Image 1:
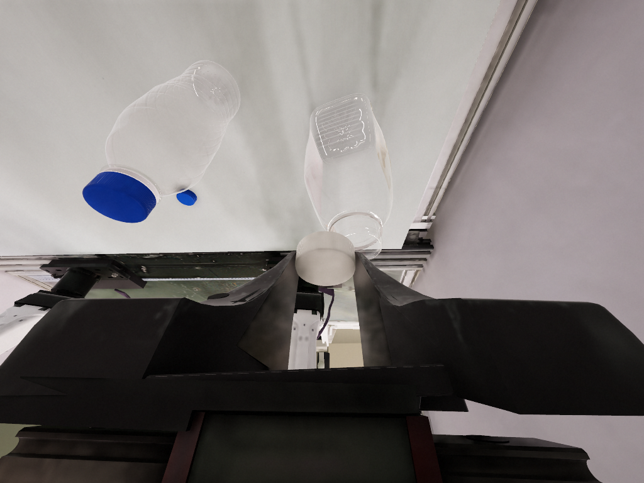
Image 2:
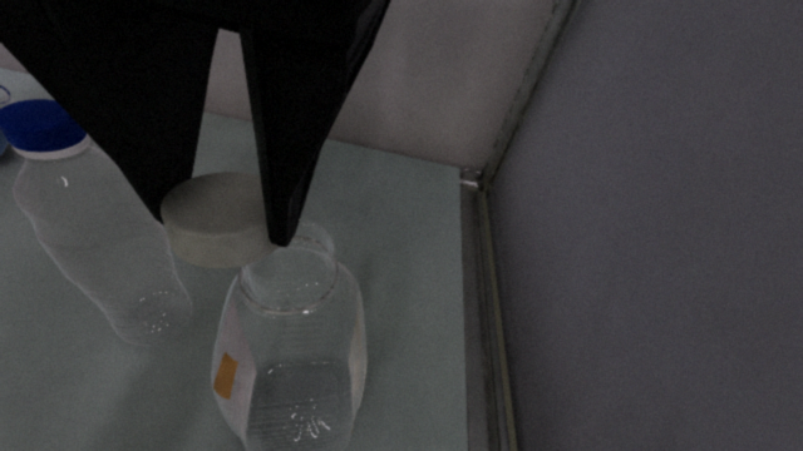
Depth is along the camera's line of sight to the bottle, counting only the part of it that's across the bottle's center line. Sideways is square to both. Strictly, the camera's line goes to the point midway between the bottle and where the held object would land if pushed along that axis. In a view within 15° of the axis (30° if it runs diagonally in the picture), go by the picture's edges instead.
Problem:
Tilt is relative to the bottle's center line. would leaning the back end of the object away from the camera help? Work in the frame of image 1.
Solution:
yes
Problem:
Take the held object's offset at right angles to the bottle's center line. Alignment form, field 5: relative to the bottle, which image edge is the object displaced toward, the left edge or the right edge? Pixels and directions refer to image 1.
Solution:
Left edge
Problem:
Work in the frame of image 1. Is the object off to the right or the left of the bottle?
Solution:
It's off to the left.
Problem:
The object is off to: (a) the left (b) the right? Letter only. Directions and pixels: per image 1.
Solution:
a
